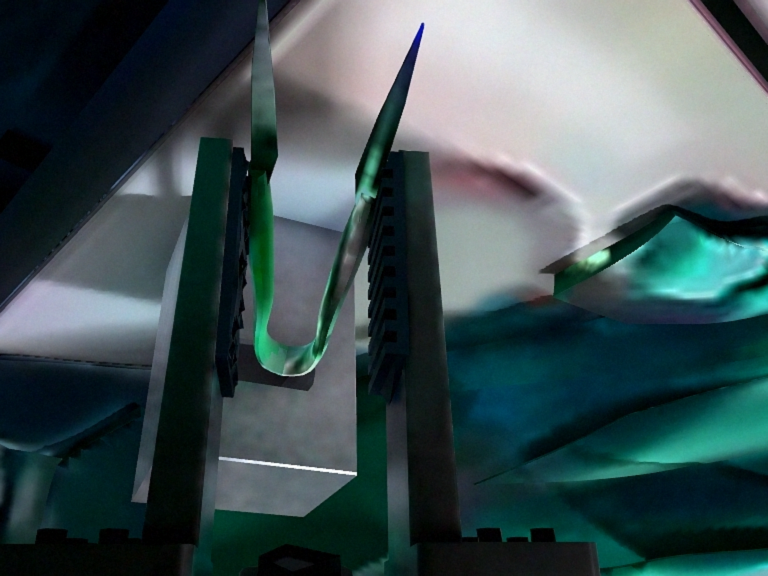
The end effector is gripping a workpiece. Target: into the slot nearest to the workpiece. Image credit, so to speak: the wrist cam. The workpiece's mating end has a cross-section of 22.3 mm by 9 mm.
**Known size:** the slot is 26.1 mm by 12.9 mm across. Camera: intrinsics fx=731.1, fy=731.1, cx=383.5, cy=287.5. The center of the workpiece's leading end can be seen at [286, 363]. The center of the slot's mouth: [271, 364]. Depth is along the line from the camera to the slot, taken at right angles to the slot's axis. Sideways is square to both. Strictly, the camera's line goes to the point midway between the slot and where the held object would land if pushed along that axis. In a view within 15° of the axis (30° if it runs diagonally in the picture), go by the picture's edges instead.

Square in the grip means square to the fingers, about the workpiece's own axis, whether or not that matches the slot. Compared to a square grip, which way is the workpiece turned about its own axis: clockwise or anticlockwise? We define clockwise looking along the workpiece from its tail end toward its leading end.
Clockwise
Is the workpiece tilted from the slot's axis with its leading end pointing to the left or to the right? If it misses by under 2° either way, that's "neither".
Right
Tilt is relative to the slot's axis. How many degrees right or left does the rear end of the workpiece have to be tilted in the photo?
13° right.
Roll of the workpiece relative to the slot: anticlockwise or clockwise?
Clockwise
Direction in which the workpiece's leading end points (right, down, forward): [-0.18, 0.56, 0.81]
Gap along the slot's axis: 2 mm
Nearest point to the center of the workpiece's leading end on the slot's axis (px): [273, 360]
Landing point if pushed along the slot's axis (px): [283, 366]
